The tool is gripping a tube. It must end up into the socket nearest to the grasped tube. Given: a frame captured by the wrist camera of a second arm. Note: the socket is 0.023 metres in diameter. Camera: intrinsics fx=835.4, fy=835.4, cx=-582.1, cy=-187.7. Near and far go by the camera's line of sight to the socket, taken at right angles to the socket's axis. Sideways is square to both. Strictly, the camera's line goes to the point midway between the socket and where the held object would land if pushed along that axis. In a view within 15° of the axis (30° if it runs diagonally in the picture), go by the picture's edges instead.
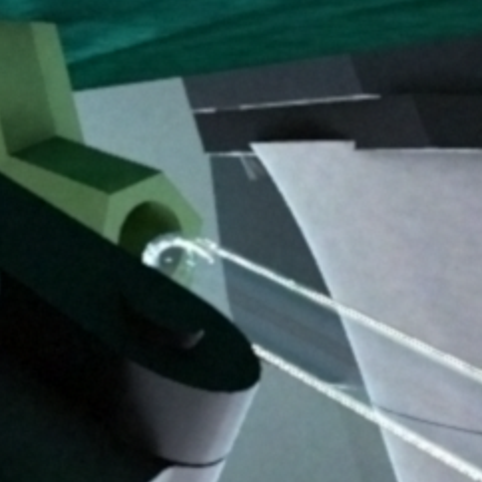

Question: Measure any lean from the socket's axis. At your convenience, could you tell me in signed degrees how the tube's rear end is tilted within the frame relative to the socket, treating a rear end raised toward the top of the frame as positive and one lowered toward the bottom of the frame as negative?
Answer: -5°
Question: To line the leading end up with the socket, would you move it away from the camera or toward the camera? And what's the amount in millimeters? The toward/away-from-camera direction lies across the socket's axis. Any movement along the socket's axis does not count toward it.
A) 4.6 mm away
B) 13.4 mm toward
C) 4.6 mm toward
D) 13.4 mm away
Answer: D
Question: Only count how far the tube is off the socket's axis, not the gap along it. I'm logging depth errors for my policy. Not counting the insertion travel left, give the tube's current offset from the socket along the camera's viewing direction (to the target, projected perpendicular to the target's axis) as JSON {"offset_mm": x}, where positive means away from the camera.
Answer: {"offset_mm": -13.4}
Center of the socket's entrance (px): [150, 243]
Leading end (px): [155, 254]
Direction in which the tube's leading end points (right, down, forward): [-0.16, -0.01, 0.99]
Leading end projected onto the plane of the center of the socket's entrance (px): [112, 236]
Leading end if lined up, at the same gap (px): [195, 262]
